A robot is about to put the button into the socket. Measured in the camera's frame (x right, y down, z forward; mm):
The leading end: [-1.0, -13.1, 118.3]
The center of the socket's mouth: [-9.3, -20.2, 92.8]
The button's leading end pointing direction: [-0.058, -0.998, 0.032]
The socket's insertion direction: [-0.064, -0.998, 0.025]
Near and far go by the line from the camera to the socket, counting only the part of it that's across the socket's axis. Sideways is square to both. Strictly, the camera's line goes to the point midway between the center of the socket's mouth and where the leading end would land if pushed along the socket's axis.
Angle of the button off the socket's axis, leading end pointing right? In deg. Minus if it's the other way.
0.3
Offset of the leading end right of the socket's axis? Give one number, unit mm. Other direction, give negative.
8.8
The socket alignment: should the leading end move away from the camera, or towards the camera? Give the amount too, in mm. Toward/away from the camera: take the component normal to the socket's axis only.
towards, 25.3 mm
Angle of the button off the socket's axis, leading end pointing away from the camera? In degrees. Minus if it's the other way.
0.4
